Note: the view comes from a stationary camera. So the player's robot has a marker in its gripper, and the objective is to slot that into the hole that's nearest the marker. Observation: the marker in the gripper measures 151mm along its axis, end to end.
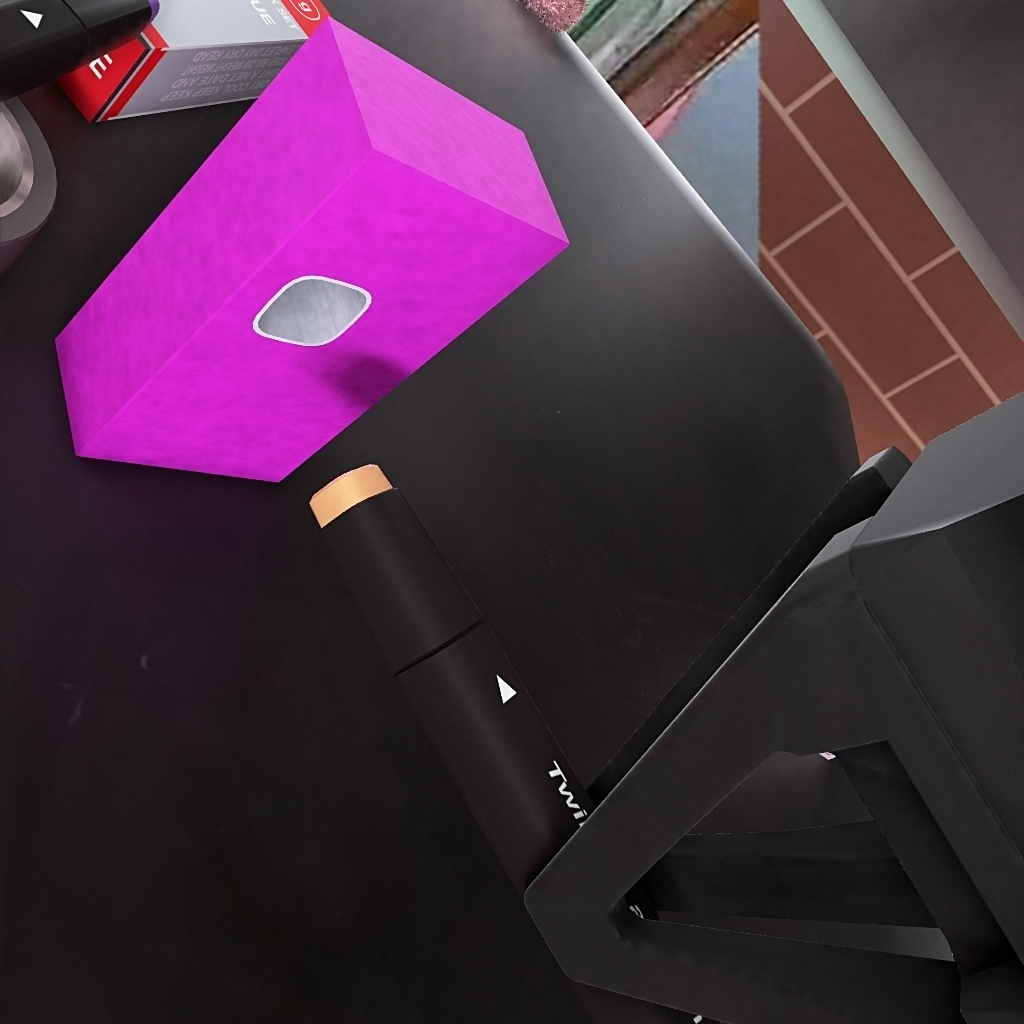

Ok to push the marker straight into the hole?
No. Tilt the marker's back end 14 degrees left and 16 degrees closer to the camera, pivoting on its leading end. Move the marker 3.1 mm right and 3.2 mm farther from the camera. Then guide it straight in.
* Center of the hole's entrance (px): (312, 312)
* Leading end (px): (341, 481)
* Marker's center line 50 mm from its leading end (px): (503, 758)
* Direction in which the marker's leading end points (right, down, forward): [-0.51, -0.86, 0.04]
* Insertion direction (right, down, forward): [-0.31, -0.88, 0.35]
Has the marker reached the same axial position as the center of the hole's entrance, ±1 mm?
No
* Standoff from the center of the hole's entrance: 33.7 mm
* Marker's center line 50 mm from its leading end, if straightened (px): (431, 794)
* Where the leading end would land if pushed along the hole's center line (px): (292, 306)
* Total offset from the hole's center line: 4.5 mm
